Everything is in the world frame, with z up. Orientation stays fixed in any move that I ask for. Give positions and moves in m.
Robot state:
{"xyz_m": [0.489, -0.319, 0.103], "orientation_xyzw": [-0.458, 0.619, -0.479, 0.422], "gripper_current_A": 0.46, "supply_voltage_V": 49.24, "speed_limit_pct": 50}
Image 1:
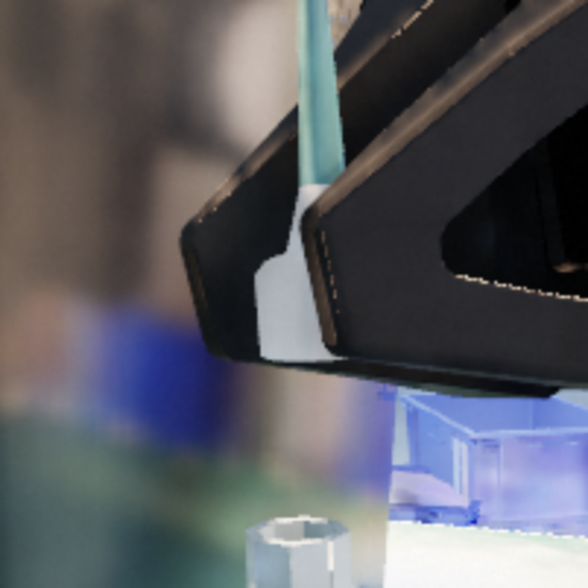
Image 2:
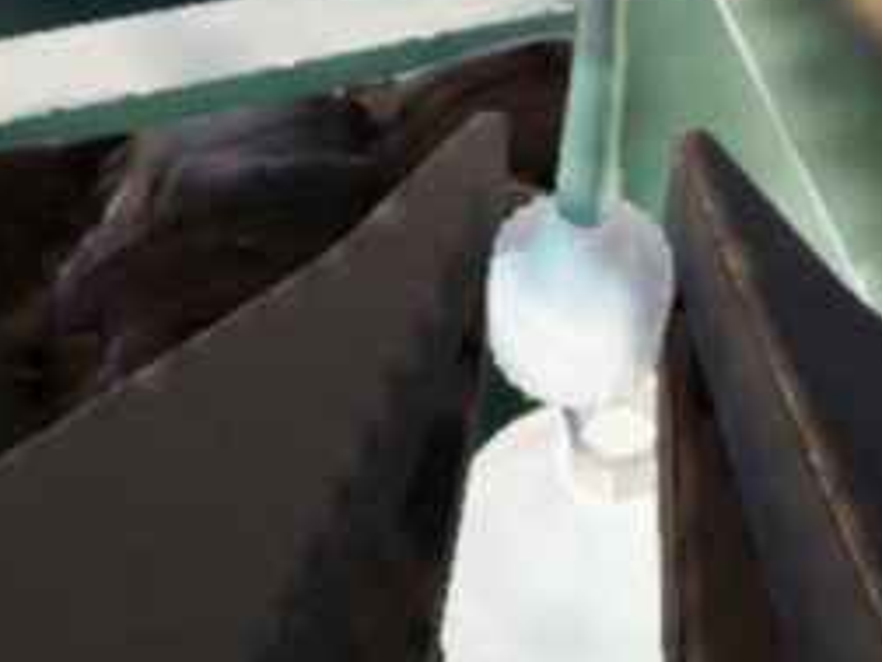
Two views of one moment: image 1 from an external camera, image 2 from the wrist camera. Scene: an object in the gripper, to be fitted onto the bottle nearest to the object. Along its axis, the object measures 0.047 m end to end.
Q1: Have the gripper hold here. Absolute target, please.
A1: [0.489, -0.319, 0.103]
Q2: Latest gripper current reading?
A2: 0.46 A
